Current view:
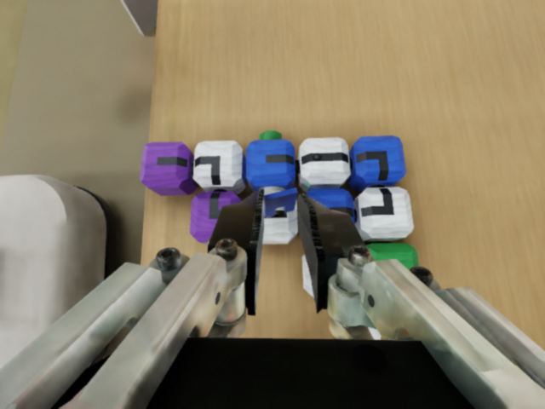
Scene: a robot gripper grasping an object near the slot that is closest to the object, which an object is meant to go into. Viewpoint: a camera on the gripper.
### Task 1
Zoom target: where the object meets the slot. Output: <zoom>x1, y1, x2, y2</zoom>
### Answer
<zoom>230, 160, 330, 260</zoom>
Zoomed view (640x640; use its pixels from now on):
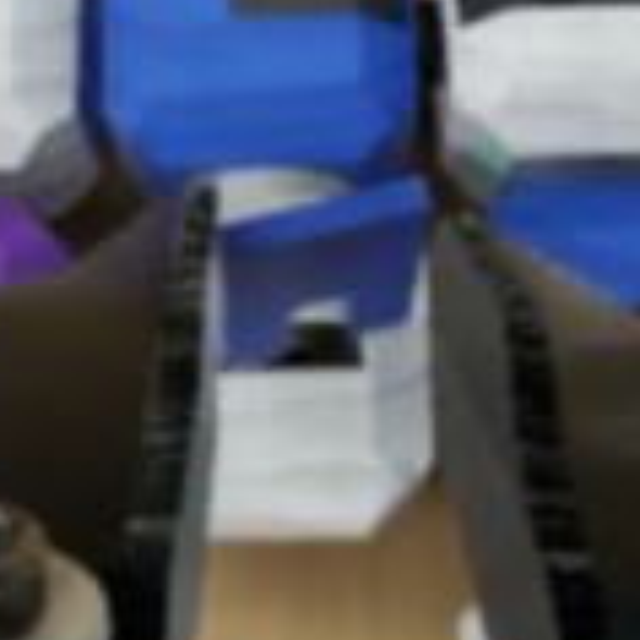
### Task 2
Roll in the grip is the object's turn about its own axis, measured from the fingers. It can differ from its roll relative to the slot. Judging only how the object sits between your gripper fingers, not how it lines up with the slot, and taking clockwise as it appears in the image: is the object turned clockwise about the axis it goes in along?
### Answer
No
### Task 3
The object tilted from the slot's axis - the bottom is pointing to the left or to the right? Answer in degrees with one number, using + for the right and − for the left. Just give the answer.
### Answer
-3
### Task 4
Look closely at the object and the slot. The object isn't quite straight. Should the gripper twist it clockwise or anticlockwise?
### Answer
clockwise
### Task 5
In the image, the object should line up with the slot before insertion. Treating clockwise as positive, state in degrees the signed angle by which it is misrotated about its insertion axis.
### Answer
-16°
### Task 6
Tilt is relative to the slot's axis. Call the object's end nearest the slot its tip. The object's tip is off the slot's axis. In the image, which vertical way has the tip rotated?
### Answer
Down
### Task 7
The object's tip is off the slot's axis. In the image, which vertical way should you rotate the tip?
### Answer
Up
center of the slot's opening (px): (264, 344)
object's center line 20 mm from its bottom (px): (323, 230)
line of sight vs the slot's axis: 11°
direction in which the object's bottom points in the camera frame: [-0.02, 0.44, 0.90]
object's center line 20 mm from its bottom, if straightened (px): (310, 290)
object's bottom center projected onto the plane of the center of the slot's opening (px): (313, 351)
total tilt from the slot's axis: 14°
